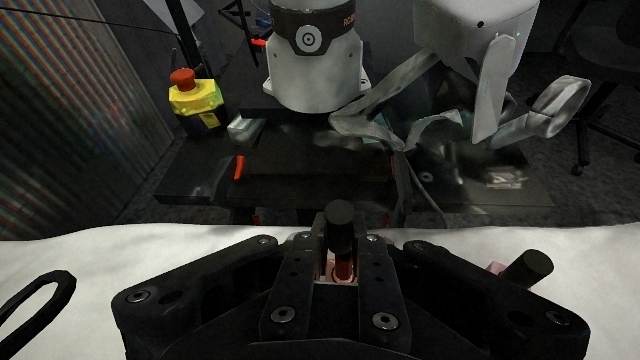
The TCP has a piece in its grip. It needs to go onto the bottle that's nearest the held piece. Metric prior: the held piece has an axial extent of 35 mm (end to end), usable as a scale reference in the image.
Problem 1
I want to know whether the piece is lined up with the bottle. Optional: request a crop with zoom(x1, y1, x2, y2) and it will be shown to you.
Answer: zoom(280, 190, 380, 290)
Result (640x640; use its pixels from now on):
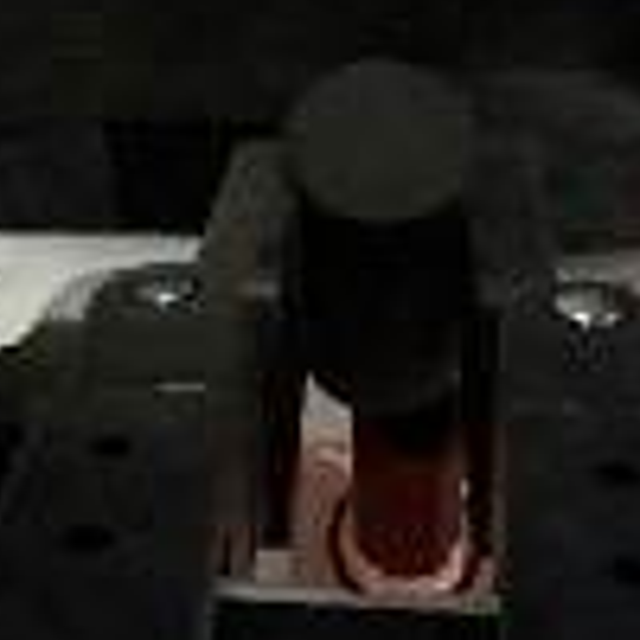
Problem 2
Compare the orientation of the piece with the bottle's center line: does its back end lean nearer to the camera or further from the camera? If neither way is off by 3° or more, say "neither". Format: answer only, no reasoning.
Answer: neither
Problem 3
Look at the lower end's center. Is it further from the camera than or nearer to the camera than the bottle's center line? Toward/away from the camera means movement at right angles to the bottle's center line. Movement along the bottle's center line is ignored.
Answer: Further
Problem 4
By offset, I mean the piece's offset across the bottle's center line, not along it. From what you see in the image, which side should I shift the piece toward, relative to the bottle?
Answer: The right
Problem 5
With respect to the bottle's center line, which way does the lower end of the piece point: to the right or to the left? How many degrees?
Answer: 0°
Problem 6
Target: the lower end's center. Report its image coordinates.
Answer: (381, 336)
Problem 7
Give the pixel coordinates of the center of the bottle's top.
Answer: (410, 416)
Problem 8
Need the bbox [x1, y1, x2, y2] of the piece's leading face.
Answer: [297, 263, 466, 415]
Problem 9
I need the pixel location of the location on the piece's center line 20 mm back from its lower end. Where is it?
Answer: (381, 229)
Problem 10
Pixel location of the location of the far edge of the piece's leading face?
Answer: (384, 262)
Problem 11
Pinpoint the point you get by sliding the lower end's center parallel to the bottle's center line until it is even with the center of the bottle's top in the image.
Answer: (381, 397)
